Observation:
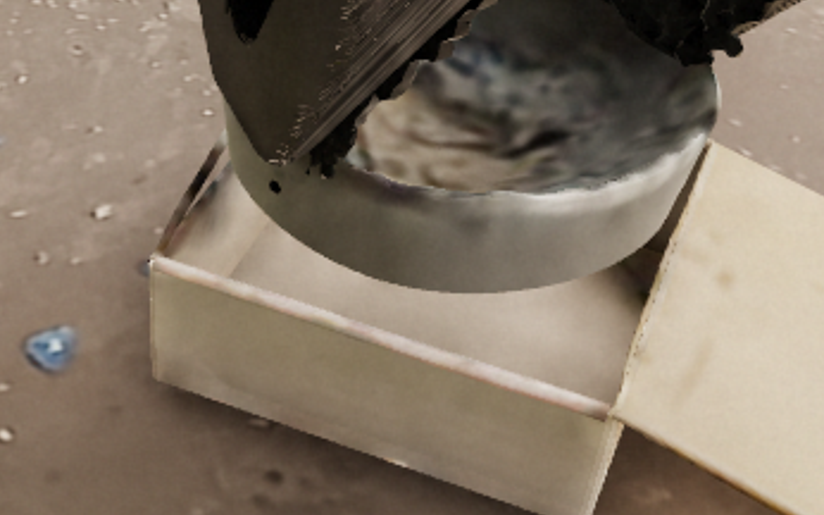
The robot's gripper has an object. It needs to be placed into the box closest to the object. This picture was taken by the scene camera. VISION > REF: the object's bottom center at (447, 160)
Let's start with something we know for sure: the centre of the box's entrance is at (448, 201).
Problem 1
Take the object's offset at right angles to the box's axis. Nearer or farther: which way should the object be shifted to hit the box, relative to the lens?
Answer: Farther
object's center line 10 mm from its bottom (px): (460, 83)
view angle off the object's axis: 55 degrees
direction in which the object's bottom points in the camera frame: [-0.03, 0.71, 0.70]
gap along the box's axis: 8.3 mm
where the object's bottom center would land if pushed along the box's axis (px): (437, 219)
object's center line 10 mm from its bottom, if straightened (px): (459, 83)
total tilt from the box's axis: 1 degree
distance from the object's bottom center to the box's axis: 3.8 mm
